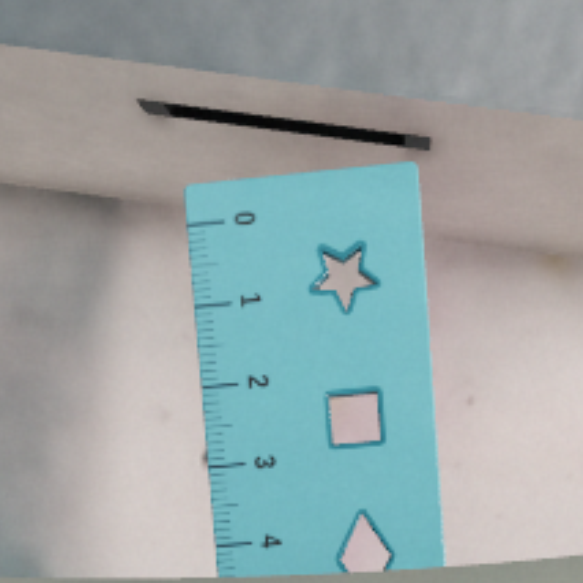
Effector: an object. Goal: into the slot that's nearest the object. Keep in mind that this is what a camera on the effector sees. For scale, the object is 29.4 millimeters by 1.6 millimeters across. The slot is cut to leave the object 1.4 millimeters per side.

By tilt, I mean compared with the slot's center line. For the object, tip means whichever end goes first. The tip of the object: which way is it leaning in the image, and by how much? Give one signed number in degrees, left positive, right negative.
10°

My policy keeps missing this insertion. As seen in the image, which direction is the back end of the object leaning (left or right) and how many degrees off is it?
Right, 10 degrees

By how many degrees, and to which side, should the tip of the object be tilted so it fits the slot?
10° to the right

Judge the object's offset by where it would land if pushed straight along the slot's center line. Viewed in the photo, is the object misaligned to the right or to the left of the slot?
Right

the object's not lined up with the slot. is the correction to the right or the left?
to the left

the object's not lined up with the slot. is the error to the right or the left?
to the right

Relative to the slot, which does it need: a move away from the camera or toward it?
away

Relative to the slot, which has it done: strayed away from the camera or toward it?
toward

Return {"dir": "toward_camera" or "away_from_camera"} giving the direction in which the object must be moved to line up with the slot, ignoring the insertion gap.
{"dir": "away_from_camera"}

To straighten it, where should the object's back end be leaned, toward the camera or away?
It should be leaned away from the camera.

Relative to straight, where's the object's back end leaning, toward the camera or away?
It's leaning toward the camera.
